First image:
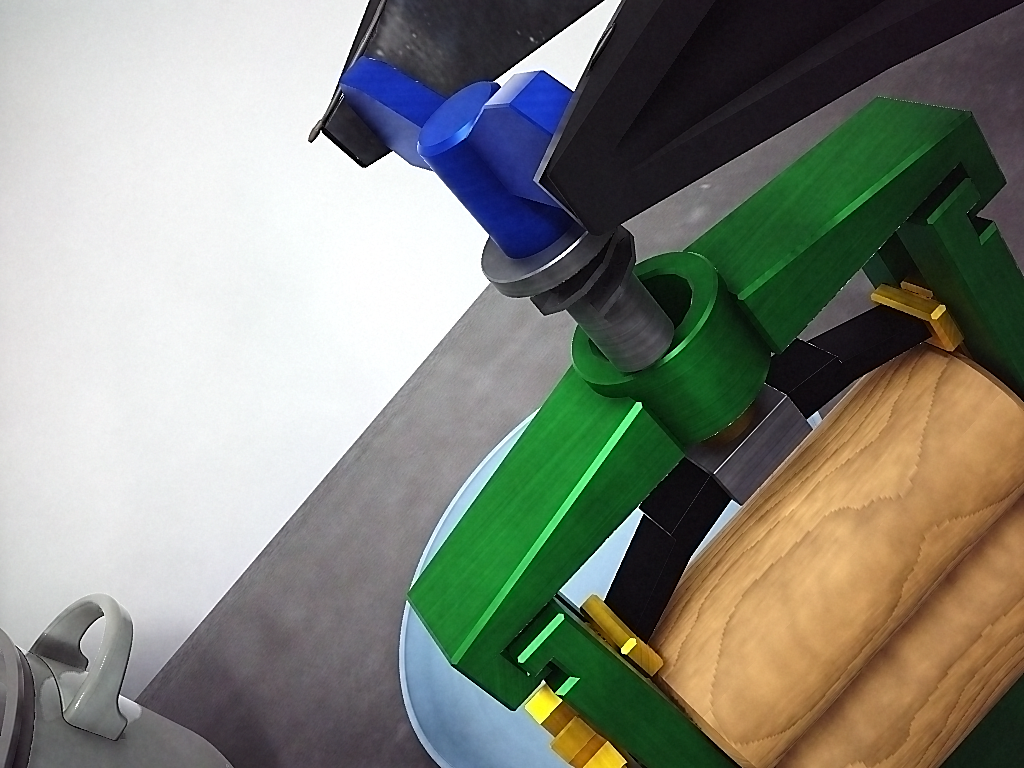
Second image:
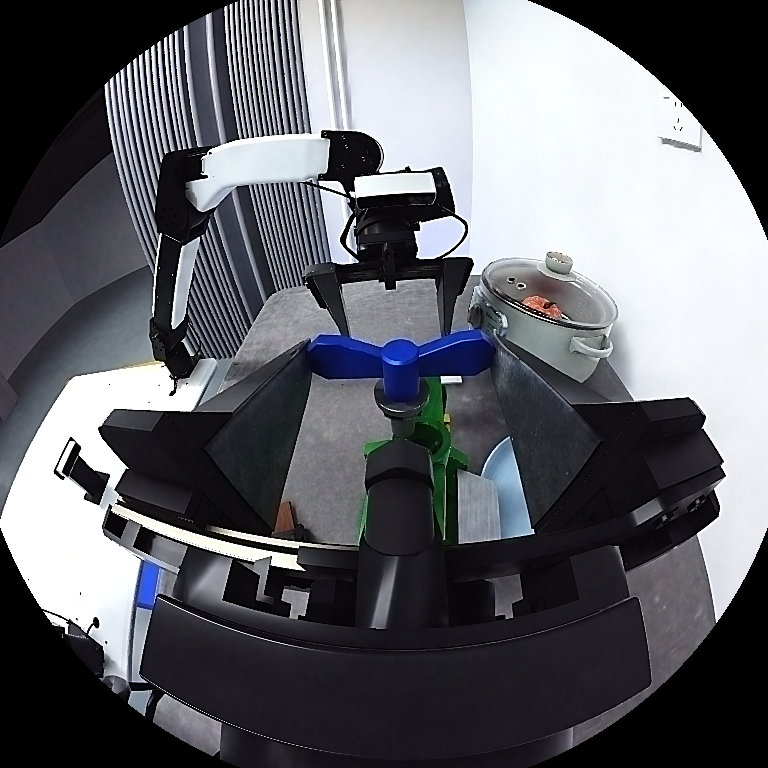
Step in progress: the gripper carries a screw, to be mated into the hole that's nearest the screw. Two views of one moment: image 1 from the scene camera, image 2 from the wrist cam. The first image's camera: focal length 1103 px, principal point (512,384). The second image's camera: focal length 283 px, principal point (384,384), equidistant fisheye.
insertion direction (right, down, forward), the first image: [0.60, 0.61, 0.53]
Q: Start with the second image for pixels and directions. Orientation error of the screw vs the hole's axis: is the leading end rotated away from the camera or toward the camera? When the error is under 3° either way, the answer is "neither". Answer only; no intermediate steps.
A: neither
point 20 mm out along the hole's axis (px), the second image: (423,414)
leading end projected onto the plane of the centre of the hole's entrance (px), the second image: (403,430)
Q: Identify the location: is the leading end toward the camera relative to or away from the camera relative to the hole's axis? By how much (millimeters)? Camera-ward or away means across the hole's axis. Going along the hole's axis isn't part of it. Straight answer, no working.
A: 5.3 mm away
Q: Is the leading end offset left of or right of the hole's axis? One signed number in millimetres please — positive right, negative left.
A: -9.5
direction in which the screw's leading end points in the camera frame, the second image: [0.07, 0.69, 0.72]
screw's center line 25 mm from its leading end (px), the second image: (402,397)
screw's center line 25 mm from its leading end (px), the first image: (563,246)
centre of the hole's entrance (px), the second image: (421,438)
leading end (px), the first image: (647,349)
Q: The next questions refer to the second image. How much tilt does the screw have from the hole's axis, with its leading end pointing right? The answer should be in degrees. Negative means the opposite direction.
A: 0
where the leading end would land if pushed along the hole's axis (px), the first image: (649,352)
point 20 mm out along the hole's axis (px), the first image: (575,236)
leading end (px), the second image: (403,429)
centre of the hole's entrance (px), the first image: (640,314)
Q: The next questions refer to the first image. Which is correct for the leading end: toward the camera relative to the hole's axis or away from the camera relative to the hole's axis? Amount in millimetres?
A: 10.5 mm toward
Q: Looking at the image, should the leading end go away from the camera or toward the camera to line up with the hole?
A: away
